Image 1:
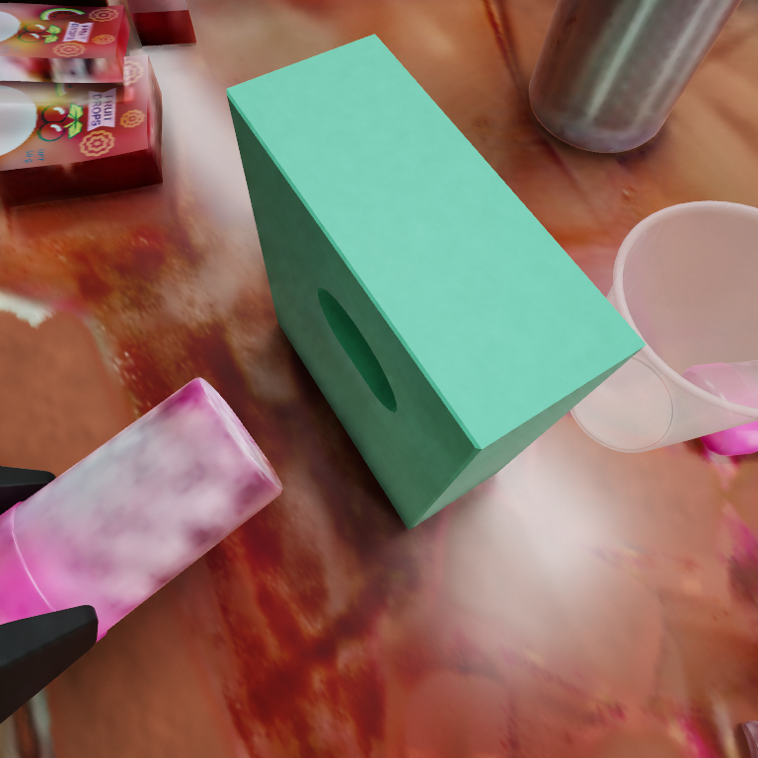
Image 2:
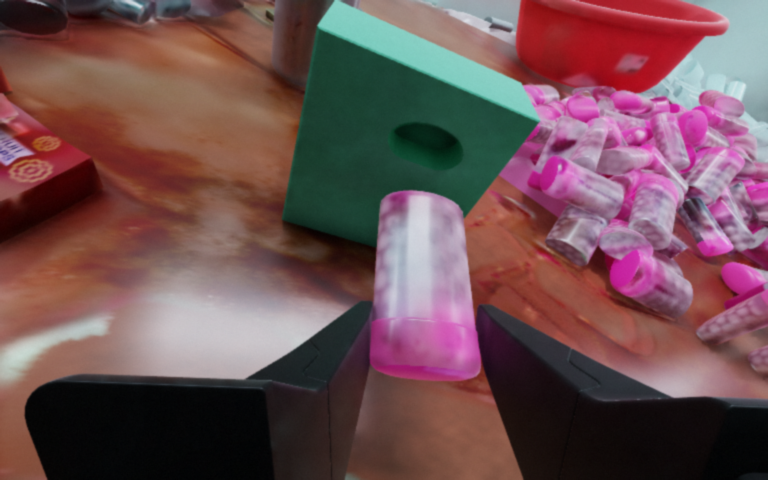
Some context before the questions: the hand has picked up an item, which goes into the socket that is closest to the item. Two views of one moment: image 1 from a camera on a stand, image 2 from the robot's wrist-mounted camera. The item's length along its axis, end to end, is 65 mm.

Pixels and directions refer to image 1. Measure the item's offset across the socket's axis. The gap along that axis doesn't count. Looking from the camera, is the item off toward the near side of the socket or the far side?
Far side
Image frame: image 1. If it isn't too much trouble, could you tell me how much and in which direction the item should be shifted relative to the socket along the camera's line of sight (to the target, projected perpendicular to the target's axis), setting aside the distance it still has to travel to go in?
6.8 mm toward the camera
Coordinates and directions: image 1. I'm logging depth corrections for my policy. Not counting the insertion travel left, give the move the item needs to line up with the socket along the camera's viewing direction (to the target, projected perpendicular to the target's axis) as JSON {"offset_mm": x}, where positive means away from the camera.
{"offset_mm": -6.8}
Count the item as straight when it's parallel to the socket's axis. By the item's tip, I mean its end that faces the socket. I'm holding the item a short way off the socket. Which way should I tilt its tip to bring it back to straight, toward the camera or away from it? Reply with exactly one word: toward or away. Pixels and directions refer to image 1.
away
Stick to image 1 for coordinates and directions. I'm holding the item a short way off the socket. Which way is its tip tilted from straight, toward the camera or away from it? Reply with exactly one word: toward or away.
toward
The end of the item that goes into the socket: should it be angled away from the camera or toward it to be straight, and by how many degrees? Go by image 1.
Away from the camera, 8°
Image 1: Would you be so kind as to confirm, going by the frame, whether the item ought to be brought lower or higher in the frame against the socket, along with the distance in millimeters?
Higher, 4.3 mm
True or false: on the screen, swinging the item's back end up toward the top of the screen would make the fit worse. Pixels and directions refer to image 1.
False
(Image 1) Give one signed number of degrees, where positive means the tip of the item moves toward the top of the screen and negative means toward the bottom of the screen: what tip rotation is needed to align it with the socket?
-9
